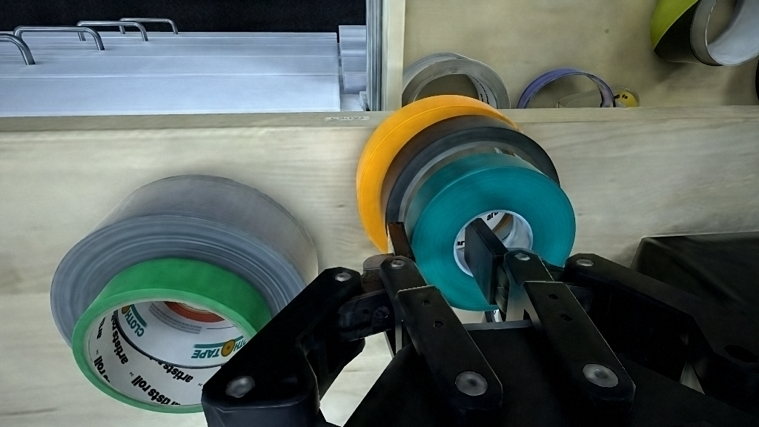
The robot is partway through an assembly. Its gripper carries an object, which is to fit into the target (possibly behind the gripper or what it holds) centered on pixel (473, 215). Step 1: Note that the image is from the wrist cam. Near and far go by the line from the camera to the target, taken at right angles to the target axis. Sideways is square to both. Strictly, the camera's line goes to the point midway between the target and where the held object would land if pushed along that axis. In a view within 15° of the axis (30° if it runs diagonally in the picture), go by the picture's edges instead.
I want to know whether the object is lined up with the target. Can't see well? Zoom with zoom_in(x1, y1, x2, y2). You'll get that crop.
zoom_in(350, 40, 650, 340)
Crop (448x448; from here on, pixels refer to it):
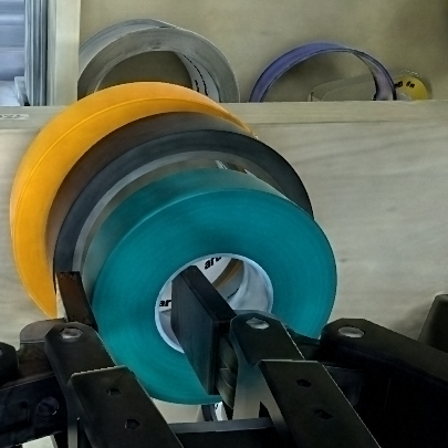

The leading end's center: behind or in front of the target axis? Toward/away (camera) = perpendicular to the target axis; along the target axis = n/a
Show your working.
Leading end at (193, 276), target at (184, 261)
Gap along the axis ≈ 17.3 mm
Pushed straight in, it lands at (177, 251)
Its miss has a component of 12.3 px toward the viewer
Scale that way ≈ 2.35 px/mm
Offset = 12.3 / 2.35 = 5.2 mm
Final answer: In front

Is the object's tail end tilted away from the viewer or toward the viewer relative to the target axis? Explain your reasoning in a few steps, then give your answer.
If it were straight, the object would be seen about 37° from end-on
It's seen about 33° from end-on
Its tail end leans 37 - 33 = 4° toward the viewer, so its leading end points away from the viewer
Final answer: Toward
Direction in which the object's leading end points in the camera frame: [-0.06, -0.43, 0.90]
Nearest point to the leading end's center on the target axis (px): (200, 287)
